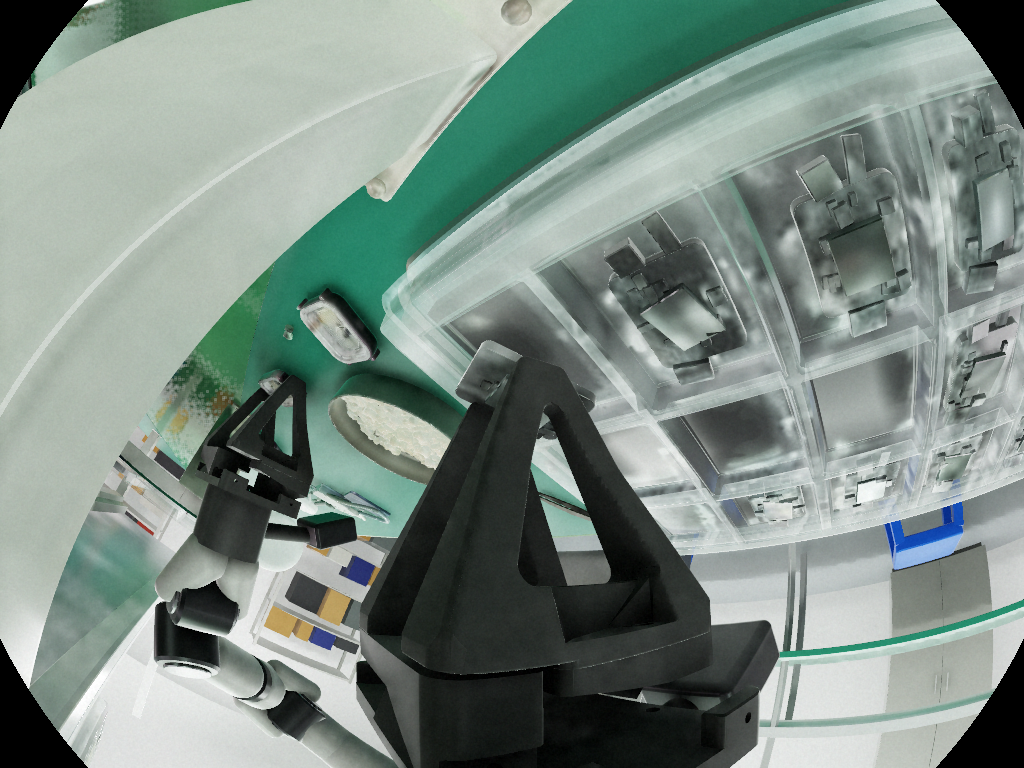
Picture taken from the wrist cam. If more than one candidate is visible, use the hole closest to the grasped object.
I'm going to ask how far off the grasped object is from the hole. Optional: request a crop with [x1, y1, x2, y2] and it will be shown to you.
[350, 140, 740, 530]
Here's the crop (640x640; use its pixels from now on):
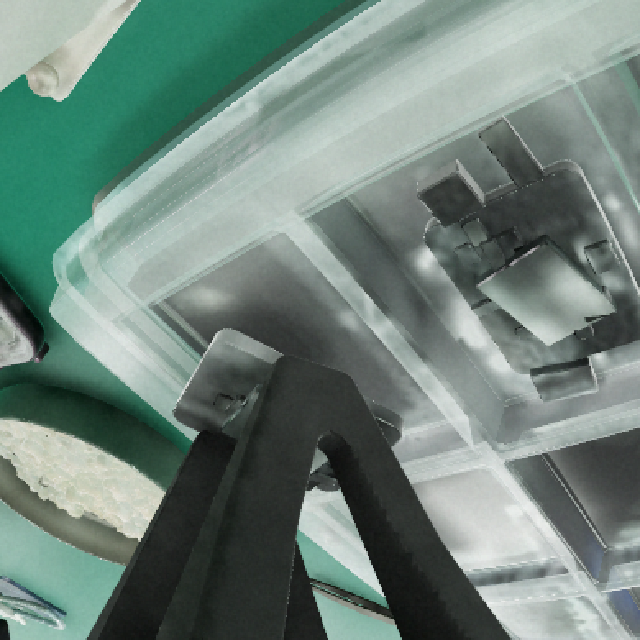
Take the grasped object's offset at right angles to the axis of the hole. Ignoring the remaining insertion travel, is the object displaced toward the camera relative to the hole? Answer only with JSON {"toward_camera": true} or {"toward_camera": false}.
{"toward_camera": true}
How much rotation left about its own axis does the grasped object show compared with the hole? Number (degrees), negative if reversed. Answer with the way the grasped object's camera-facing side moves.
+24
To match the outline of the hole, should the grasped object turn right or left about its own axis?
Right
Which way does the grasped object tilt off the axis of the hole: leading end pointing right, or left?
Left
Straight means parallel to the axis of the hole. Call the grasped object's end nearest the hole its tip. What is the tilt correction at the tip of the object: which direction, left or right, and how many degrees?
Right, 2°
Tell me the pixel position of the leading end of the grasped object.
(285, 412)
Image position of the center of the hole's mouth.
(298, 387)
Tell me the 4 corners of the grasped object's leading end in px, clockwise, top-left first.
(222, 322), (410, 420), (334, 483), (174, 405)
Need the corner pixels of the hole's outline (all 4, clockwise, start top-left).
(120, 320), (280, 226), (472, 455), (309, 491)
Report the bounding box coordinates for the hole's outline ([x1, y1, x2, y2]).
[120, 226, 472, 491]
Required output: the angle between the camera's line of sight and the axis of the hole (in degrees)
51
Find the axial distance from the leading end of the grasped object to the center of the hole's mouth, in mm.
9
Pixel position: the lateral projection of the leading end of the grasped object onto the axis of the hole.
(287, 420)
